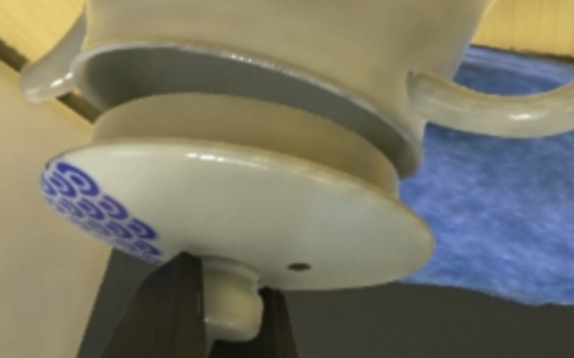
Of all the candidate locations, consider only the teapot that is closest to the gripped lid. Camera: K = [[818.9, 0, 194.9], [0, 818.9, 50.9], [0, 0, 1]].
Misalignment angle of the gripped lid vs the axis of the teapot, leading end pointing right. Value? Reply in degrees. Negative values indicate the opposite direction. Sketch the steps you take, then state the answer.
Leading end at (242, 161)
20 mm back along its center line: (222, 279)
If it were straight, that would be at (210, 279)
The difference has a component of 11.3 px right
At about 6.35 px/mm, that's 11.3 / 6.35 = 1.8 mm
Its back end leans asin(1.8 / 20) = 5° that way, so its leading end points left
Final answer: -5
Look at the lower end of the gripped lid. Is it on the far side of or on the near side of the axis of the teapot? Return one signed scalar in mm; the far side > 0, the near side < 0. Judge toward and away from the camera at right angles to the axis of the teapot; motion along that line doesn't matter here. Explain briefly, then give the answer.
Leading end at (242, 161), teapot at (240, 125)
Gap along the axis ≈ 6.6 mm
Pushed straight in, it lands at (251, 125)
Its miss has a component of 3.7 px to the near side
Scale that way ≈ 1.72 px/mm
Offset = 3.7 / 1.72 = 2.2 mm
Final answer: -2.2
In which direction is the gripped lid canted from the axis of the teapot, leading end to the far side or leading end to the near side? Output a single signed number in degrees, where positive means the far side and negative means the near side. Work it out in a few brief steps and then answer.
If it were straight, the gripped lid would be seen about 75° from end-on
It's seen about 69° from end-on
Its back end leans 75 - 69 = 6° to the near side, so its leading end points to the far side
Final answer: +6
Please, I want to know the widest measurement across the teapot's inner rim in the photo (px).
337 px
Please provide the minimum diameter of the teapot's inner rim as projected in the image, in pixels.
101 px
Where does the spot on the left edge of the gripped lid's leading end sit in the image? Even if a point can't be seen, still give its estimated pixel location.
(92, 132)
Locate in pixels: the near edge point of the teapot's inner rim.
(255, 66)
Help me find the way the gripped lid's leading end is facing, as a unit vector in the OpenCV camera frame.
[0.18, -0.86, 0.48]
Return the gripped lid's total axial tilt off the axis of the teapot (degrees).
9 degrees
